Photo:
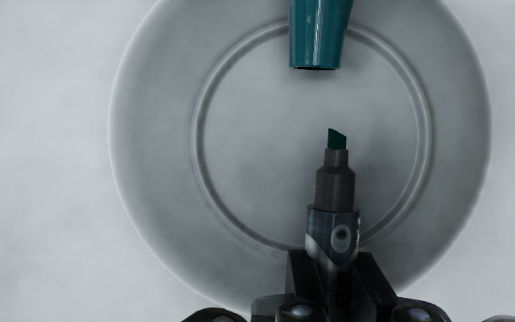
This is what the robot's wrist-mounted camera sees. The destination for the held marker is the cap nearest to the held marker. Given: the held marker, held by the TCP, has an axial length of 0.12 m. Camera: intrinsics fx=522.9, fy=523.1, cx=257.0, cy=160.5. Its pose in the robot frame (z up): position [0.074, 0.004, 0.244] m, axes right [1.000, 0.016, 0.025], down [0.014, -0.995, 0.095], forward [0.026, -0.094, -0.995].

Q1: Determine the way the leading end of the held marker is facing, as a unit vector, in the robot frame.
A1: [0.02, 1.00, 0.01]
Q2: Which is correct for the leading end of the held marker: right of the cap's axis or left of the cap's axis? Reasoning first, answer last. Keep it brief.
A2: Leading end at [335, 128], cap at [314, 68]
Gap along the axis ≈ 18.2 mm
Pushed straight in, it lands at [338, 67]
Its miss has a component of 24.4 px right
Scale that way ≈ 3.28 px/mm
Offset = 24.4 / 3.28 = 7.4 mm
=> Right
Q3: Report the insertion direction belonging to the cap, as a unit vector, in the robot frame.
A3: [0.03, 1.00, 0.02]
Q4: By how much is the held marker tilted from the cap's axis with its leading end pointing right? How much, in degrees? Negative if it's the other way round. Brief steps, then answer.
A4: Leading end at [335, 128]
30 mm back along its center line: [329, 226]
If it were straight, that would be at [329, 225]
The difference has a component of 0.9 px right
At about 3.28 px/mm, that's 0.9 / 3.28 = 0.3 mm
Its tail end leans asin(0.3 / 30) = 1° that way, so its leading end points left
=> -1
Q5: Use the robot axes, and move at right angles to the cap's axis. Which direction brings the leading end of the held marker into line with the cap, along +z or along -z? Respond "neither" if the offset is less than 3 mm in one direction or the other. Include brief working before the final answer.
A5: Move right ≈ -7.4 mm, along [0.99, -0.03, 0.15]
Move farther from the camera ≈ 8.3 mm, along [0.15, 0.01, -0.99]
z: -7.4 × 0.15 + 8.3 × -0.99 = -9.3 mm
=> -z
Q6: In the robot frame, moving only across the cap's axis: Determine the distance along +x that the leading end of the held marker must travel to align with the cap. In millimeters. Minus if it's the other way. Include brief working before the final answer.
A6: Move right ≈ -7.4 mm, along [0.99, -0.03, 0.15]
Move farther from the camera ≈ 8.3 mm, along [0.15, 0.01, -0.99]
x: -7.4 × 0.99 + 8.3 × 0.15 = -6.1 mm
=> -6.1
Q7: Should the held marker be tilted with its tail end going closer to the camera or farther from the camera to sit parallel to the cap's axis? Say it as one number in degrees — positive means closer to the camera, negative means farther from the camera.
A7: 0
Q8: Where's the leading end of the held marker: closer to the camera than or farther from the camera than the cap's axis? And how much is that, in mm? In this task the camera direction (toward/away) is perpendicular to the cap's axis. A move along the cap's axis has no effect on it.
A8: Unclear from this view: probably between 12.0 mm closer and 6.0 mm farther. I'd look again from closer, or from another side.
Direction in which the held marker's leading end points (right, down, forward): [0.04, -0.99, -0.10]
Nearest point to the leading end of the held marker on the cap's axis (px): [311, 126]
